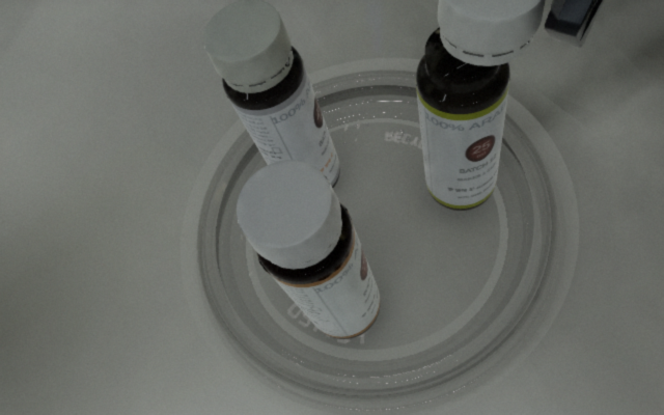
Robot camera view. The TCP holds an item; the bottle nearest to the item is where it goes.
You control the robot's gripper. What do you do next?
Swing the item's back end 3° left and 2° towards the camera, pivoting on its leading end. Shift the item 5.3 mm left and 3.5 mm away from the camera. Then guide it straight on.
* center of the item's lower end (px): [486, 31]
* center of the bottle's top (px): [462, 47]
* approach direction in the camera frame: [0.20, 0.44, 0.88]
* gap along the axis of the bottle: 8.9 mm
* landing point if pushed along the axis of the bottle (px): [484, 58]
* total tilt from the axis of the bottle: 4°
